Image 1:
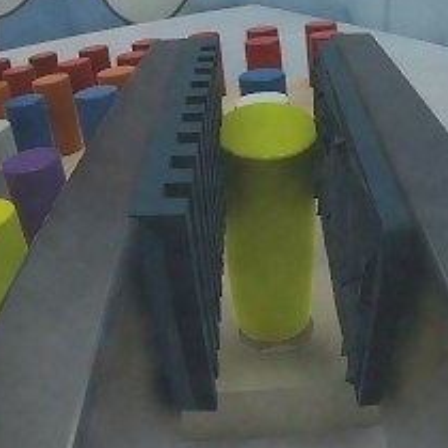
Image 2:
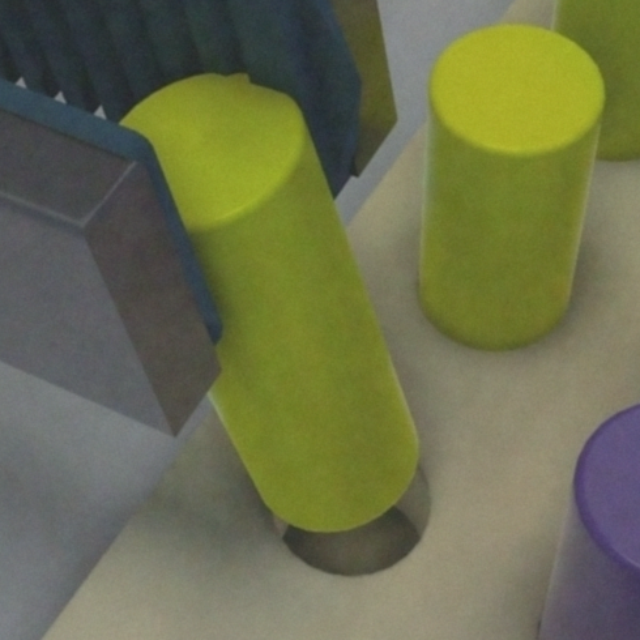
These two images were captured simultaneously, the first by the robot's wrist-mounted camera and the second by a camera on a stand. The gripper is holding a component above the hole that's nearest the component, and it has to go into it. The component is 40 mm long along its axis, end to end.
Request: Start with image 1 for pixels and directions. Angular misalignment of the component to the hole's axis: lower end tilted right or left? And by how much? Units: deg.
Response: left, 3.2°
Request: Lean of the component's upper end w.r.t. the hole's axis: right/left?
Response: right
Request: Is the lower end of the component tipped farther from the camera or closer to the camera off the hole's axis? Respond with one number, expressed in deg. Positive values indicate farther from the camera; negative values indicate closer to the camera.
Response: +12.5
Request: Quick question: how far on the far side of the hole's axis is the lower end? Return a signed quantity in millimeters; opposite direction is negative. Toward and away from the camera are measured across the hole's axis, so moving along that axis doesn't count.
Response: -1
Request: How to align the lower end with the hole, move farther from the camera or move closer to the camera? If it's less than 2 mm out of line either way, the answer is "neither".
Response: neither
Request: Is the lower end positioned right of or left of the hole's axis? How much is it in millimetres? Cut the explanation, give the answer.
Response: 0 mm
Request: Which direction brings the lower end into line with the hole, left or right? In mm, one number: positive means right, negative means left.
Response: 0
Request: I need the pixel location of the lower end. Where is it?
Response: (272, 311)
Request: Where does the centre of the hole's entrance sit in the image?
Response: (276, 326)
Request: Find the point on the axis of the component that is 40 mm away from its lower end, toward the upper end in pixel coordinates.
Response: (266, 128)
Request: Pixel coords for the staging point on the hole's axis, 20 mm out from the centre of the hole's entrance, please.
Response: (265, 241)
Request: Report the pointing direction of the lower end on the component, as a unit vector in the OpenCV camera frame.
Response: [0.01, 0.86, 0.51]
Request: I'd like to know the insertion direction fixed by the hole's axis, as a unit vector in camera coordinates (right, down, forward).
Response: [0.09, 0.94, 0.32]
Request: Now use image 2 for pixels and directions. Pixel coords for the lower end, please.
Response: (337, 460)
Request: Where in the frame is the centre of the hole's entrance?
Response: (350, 500)
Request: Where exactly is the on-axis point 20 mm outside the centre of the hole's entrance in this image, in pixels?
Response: (349, 380)
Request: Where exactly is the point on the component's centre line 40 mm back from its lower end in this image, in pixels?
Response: (200, 148)
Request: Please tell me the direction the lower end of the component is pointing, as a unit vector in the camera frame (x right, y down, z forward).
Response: [0.24, 0.61, 0.76]
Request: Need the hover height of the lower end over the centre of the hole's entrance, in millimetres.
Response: 5 mm
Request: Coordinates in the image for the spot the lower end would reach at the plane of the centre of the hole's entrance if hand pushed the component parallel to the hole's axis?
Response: (338, 489)
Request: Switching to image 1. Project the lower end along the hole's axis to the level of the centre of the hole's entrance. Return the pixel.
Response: (274, 331)
